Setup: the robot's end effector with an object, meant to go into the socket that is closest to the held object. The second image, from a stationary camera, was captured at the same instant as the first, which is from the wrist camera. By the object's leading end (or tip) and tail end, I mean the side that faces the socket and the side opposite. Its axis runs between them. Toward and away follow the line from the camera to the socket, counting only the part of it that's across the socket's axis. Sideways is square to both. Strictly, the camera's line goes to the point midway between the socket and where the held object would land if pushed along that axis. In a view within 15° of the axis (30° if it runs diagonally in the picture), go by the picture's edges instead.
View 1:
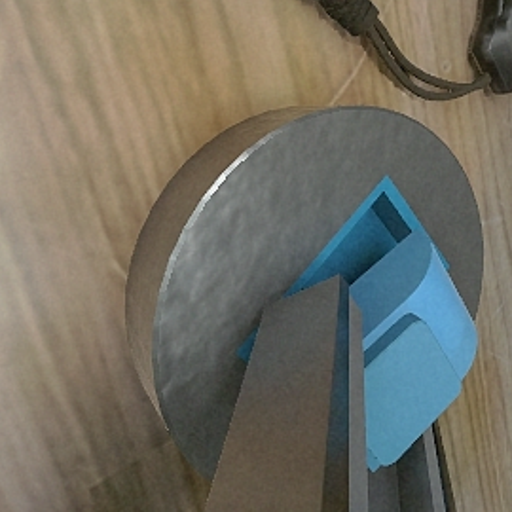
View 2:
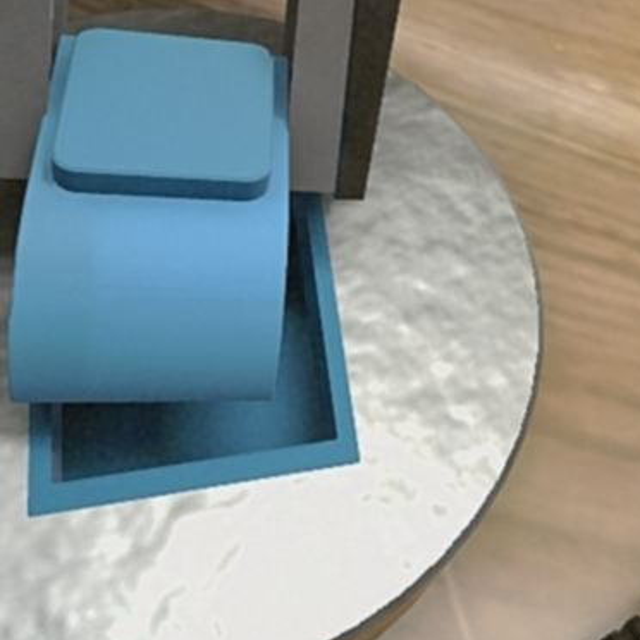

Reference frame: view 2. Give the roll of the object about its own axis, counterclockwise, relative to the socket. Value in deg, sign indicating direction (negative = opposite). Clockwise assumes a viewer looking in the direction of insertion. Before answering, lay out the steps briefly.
Across its leading end, its midline runs from [40, 250] to [273, 258]
Matched to the socket, that would run from [38, 261] to [273, 247]
So it's rolled about 7° clockwise
Answer: -7

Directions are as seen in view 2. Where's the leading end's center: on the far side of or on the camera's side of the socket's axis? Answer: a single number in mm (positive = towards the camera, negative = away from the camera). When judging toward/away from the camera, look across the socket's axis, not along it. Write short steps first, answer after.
View 2: leading end at [161, 254], socket at [189, 286]
View 1: leading end at [377, 324], socket at [359, 302]
Let g be the gap along the axis, d the offset away from view 2's camera, and s the offset to the right in view 2
s ≈ -3.8 mm
In view 2 it looks 4.7 mm out along the axis: 0.45 g + 0.89 d + 0.02 s = 4.7
In view 1 it looks 7.0 mm out along the axis: 0.68 g - 0.21 d - 0.7 s = 7.0
Solving: g = 7.0 mm, d = 1.9 mm
Answer: -1.9

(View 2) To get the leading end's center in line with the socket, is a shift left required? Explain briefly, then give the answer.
Leading end at [161, 254], socket at [189, 286]
Gap along the axis ≈ 7.1 mm
Pushed straight in, it lands at [162, 276]
Its miss has a component of 26.9 px left
Scale that way ≈ 7.12 px/mm
Offset = 26.9 / 7.12 = 3.8 mm
Answer: no

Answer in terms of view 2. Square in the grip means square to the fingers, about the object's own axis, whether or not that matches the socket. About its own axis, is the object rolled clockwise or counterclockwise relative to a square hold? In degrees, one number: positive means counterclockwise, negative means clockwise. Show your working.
Across its leading end, its midline runs from [40, 250] to [273, 258]
Square in the fingers, that would run from [39, 251] to [273, 256]
So it's rolled about 1° clockwise
Answer: -1

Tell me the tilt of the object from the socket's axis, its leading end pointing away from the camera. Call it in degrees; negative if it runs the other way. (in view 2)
-9

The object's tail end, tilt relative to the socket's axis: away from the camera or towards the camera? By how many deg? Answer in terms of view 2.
away, 9°

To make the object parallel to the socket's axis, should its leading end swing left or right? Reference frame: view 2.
right

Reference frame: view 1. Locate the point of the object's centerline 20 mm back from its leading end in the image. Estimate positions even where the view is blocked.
[420, 361]

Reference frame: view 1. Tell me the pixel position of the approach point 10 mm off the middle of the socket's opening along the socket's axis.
[382, 314]

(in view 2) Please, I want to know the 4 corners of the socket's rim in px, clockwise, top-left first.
[53, 145], [295, 134], [338, 439], [50, 484]

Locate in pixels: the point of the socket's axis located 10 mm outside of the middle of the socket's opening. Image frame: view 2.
[189, 254]

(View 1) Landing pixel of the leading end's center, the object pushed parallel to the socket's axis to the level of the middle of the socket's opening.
[361, 316]

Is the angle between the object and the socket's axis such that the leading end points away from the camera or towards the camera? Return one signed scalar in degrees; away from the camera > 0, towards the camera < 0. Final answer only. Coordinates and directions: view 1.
5
